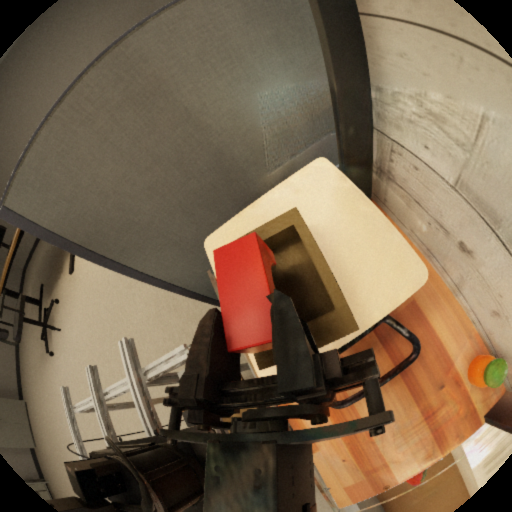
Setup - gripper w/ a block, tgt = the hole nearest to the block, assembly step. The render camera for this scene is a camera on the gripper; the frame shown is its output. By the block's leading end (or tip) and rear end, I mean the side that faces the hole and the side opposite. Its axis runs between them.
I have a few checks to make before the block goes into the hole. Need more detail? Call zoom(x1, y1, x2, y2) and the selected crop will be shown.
zoom(120, 150, 430, 460)
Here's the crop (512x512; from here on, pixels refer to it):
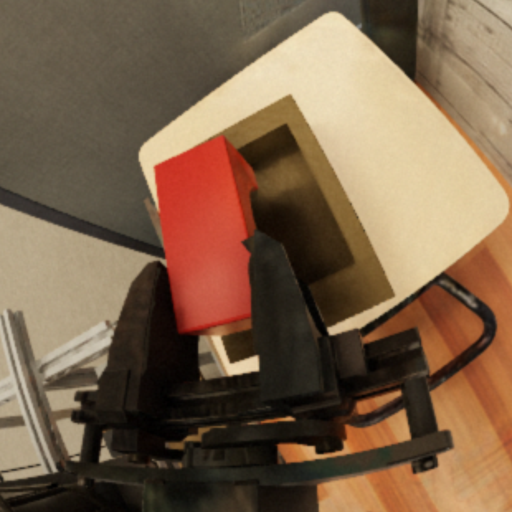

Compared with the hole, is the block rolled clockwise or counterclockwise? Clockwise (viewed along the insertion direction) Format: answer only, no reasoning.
Clockwise

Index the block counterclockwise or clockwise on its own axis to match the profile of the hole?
Counterclockwise

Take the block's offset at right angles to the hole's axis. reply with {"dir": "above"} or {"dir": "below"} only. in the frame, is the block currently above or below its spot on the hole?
{"dir": "below"}

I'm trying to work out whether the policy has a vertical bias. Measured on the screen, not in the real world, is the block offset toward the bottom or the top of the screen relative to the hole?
Bottom

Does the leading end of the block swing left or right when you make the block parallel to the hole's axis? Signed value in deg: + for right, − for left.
-1
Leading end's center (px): (237, 250)
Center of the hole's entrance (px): (282, 205)
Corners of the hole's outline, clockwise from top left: (219, 158), (286, 122), (356, 262), (274, 299)
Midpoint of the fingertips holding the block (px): (221, 267)
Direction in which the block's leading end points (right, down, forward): [0.41, 0.39, 0.83]
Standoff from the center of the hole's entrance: 3.9 mm
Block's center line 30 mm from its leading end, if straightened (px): (202, 234)
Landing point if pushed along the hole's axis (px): (241, 251)
